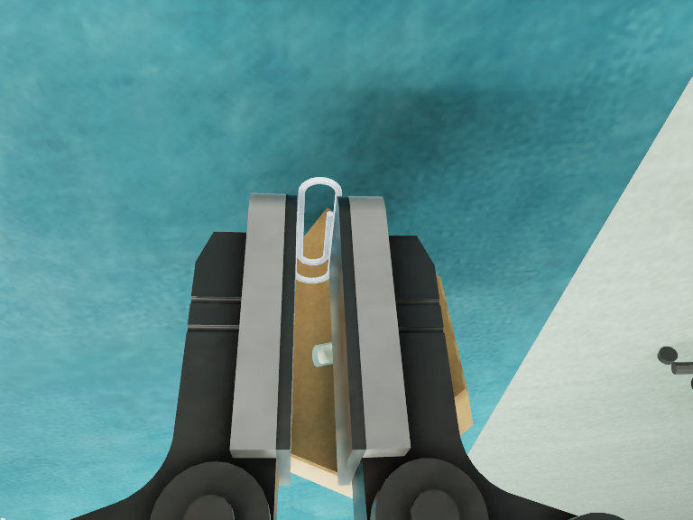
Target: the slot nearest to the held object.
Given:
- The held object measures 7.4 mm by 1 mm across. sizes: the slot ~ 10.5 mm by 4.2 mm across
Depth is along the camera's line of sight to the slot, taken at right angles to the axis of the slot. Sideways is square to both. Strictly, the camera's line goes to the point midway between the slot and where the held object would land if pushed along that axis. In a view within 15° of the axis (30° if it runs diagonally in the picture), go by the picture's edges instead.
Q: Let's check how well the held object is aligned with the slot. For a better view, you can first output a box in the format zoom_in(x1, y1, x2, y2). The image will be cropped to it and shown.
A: zoom_in(210, 170, 440, 400)
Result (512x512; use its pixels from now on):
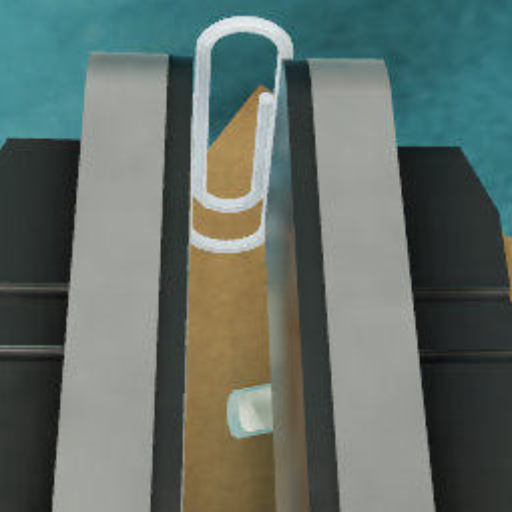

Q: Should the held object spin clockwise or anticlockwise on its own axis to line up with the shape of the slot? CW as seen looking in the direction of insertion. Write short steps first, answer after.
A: Across its leading end, its midline runs from (188, 249) to (261, 250)
Matched to the slot, that would run from (188, 251) to (260, 248)
So it's rolled about 5° clockwise
So: Anticlockwise

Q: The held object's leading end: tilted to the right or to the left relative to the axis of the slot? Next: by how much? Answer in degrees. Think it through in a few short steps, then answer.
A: Leading end at (224, 249)
20 mm back along its center line: (234, 96)
If it were straight, that would be at (146, 92)
The difference has a component of 76.3 px to the right
At about 14.54 px/mm, that's 76.3 / 14.54 = 5.2 mm
Its rear end leans asin(5.2 / 20) = 15° that way, so its leading end points to the left
So: Left, 15 degrees

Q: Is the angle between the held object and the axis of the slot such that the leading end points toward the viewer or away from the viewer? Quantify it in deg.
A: Away, 9 degrees

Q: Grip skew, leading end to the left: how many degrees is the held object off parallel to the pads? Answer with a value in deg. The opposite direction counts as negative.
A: 0

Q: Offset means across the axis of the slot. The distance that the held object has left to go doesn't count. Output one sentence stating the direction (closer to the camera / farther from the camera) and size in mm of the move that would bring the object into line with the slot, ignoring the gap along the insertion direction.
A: Move it 1.9 mm closer to the camera.

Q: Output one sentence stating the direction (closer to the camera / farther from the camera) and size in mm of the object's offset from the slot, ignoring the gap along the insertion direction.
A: The object is 1.9 mm farther from the camera.

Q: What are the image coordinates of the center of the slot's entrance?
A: (293, 402)

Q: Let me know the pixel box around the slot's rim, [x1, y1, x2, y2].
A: [239, 375, 348, 430]

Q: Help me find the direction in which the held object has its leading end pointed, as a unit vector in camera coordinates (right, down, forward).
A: [-0.08, 0.56, 0.83]

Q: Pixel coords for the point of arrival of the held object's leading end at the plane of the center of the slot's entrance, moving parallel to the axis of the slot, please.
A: (291, 384)

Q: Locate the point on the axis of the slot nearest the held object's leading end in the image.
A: (225, 270)
